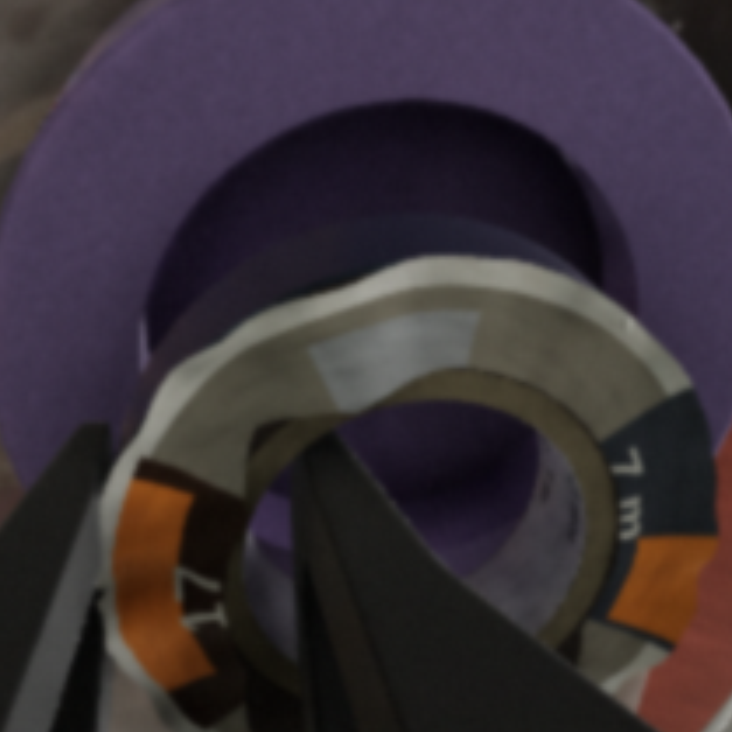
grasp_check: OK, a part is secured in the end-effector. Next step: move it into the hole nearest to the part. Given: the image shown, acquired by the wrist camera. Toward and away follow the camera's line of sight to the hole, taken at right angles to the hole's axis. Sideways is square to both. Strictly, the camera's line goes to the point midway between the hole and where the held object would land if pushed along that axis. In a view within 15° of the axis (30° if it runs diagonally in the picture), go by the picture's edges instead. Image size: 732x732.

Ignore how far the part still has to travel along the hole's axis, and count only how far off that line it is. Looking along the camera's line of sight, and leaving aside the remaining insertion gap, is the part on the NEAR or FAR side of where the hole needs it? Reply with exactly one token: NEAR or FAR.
FAR
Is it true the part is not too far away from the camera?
No
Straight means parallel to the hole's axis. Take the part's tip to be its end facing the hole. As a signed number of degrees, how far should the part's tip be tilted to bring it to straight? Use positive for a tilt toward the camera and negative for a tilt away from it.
+4.3°
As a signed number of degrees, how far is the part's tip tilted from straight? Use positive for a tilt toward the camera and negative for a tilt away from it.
-4.3°
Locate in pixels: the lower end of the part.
(391, 476)
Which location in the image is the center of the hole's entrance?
(398, 352)
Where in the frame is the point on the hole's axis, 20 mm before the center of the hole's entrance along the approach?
(431, 432)
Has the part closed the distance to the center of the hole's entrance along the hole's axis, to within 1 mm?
no
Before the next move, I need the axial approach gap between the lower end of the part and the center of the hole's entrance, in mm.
15.6 mm
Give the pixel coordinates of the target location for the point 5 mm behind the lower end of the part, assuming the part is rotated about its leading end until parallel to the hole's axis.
(399, 500)
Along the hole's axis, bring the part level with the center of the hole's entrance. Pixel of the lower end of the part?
(371, 411)
